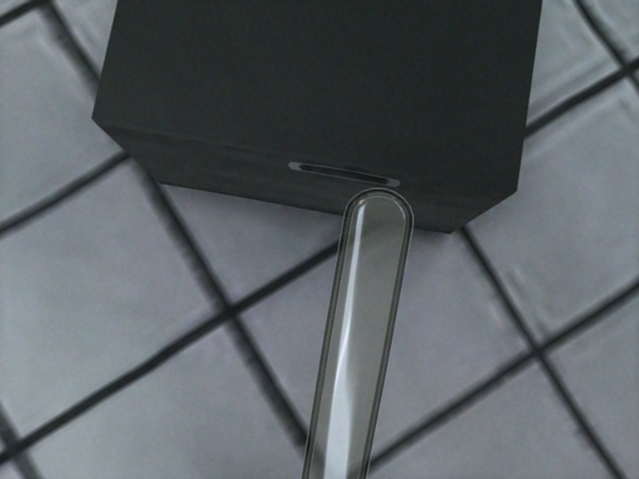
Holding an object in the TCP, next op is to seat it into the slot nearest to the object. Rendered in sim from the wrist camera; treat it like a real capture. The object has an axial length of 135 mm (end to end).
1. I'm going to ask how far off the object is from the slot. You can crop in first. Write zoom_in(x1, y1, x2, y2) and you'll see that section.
zoom_in(190, 100, 540, 450)
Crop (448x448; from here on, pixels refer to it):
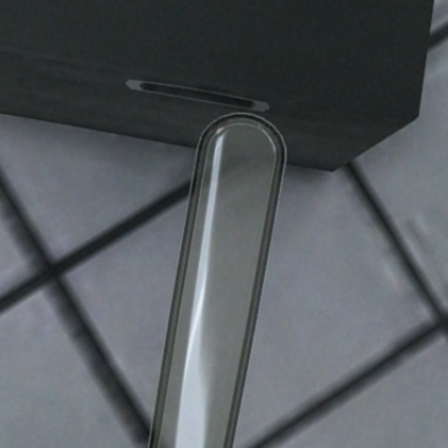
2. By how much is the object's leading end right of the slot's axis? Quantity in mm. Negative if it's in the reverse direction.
6.1
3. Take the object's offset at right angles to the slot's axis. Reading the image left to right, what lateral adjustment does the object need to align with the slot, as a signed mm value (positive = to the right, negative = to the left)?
-6.1 mm
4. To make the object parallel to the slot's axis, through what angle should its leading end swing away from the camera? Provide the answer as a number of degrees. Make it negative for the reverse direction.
10.8
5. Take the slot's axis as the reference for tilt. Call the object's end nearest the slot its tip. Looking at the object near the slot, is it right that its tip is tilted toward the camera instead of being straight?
Yes
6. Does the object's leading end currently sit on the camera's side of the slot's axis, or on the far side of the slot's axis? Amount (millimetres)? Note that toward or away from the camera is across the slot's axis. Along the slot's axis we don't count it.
Far side, 3.5 mm
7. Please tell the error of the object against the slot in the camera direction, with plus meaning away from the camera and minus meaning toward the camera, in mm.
+3.5 mm
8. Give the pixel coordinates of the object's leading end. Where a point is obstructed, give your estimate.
[248, 113]
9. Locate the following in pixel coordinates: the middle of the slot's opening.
[197, 95]
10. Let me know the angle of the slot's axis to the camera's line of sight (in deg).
76.7°
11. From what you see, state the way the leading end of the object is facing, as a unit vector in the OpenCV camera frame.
[0.16, -0.98, -0.06]
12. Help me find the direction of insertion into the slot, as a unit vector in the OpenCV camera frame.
[0.17, -0.98, 0.13]
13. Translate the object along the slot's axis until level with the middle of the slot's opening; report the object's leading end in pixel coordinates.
[249, 110]
